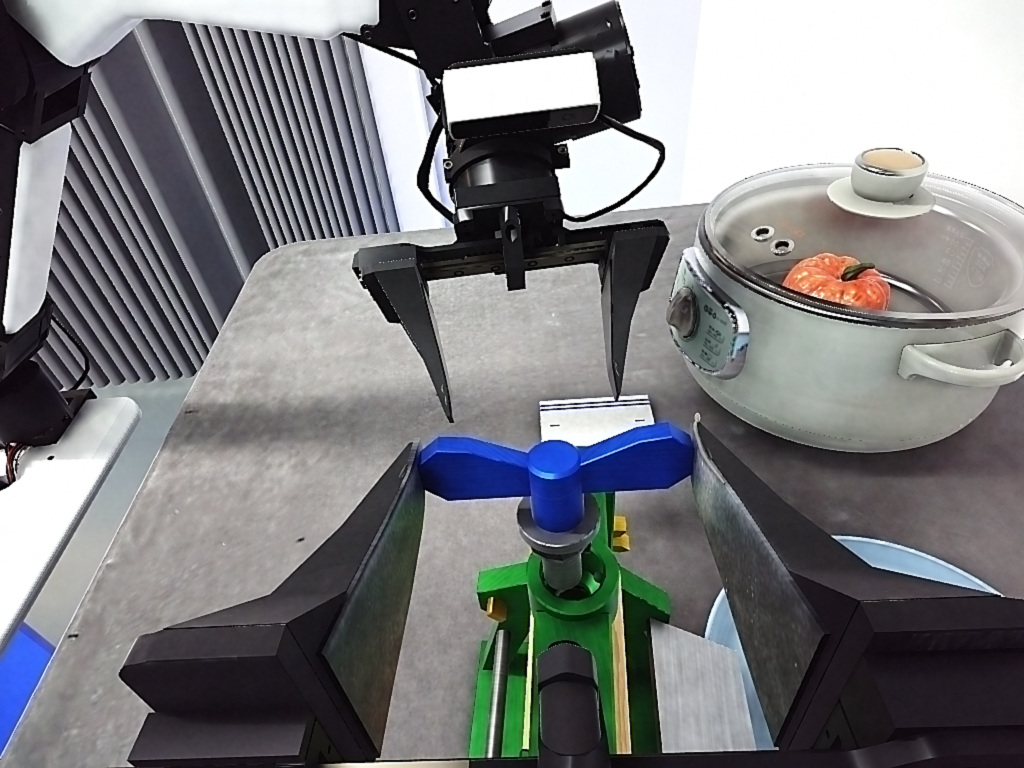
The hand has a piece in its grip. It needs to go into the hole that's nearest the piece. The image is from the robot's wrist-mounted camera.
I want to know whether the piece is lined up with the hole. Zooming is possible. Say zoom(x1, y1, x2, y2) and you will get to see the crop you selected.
zoom(500, 480, 680, 660)
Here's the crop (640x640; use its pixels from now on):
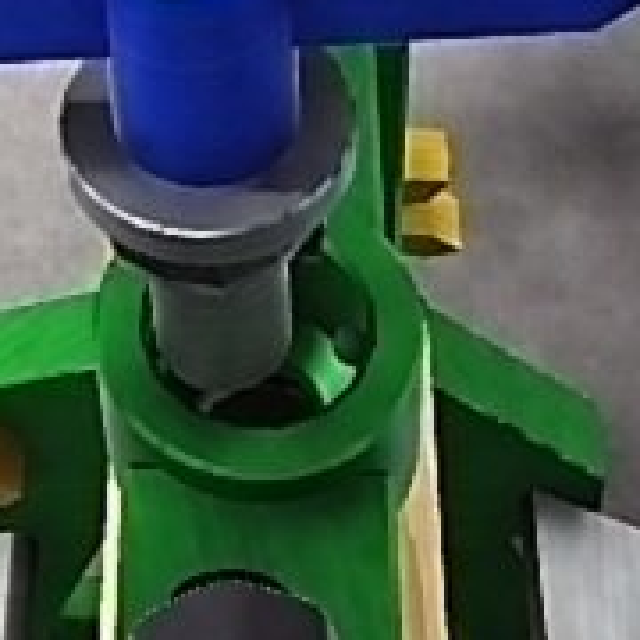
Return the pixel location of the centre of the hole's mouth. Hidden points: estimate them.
[256, 320]
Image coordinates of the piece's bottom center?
[224, 343]
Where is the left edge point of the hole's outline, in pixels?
[144, 321]
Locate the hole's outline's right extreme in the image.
[369, 318]
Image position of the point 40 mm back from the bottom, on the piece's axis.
[199, 30]
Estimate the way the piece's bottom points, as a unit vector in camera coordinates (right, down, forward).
[0.10, 0.80, 0.59]
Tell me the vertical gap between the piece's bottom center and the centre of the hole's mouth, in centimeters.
0.1 cm
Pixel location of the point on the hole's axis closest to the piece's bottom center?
[256, 312]
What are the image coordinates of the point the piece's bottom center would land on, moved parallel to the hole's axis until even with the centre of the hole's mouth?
[224, 351]
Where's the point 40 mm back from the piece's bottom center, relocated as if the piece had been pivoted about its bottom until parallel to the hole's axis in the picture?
[209, 65]
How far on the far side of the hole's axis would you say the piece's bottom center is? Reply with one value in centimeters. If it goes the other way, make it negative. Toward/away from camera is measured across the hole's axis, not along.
-0.3
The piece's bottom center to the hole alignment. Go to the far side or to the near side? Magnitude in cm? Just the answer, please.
far side, 0.3 cm
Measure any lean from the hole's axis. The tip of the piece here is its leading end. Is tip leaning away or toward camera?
toward
